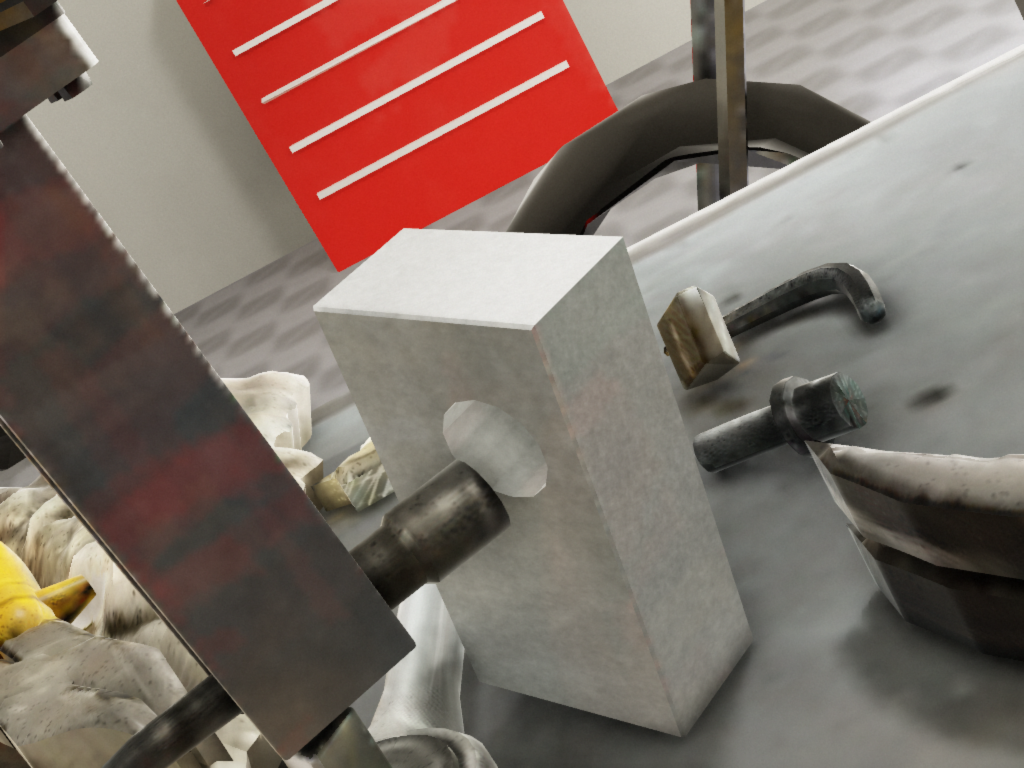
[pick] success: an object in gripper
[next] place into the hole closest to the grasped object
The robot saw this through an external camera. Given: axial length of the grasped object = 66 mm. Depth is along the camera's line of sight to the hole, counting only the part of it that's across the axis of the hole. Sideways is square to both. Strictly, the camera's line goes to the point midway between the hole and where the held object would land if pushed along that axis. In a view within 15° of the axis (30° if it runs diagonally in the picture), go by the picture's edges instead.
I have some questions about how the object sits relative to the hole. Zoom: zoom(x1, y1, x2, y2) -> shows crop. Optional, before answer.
zoom(320, 320, 660, 660)
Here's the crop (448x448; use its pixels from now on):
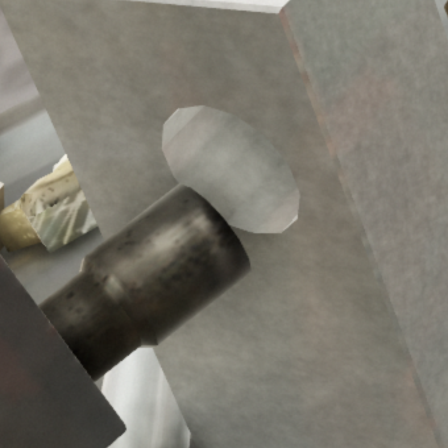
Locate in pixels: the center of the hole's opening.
(229, 170)
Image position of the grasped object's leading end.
(213, 229)
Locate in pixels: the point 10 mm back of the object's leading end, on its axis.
(144, 282)
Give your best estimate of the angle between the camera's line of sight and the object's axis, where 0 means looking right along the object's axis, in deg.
74.4
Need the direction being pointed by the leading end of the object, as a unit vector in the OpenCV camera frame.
[0.76, -0.57, 0.32]
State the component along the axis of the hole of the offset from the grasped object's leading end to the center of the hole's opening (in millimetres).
5.1
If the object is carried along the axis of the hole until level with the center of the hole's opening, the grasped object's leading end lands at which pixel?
(238, 201)
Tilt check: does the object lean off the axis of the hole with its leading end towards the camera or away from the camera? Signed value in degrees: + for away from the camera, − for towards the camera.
-17.3
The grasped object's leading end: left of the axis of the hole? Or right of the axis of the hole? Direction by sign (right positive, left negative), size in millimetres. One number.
3.1
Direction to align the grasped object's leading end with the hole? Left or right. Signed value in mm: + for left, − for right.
3.1
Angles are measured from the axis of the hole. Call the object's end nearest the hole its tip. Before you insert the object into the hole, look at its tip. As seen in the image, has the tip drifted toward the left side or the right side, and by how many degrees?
The right side, 8.7 degrees
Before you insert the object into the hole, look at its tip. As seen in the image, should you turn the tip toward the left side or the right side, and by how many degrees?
The left side, 8.7 degrees
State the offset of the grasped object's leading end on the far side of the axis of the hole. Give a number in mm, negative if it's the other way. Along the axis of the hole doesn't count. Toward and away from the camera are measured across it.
3.2
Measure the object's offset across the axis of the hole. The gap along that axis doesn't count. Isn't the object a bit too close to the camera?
No
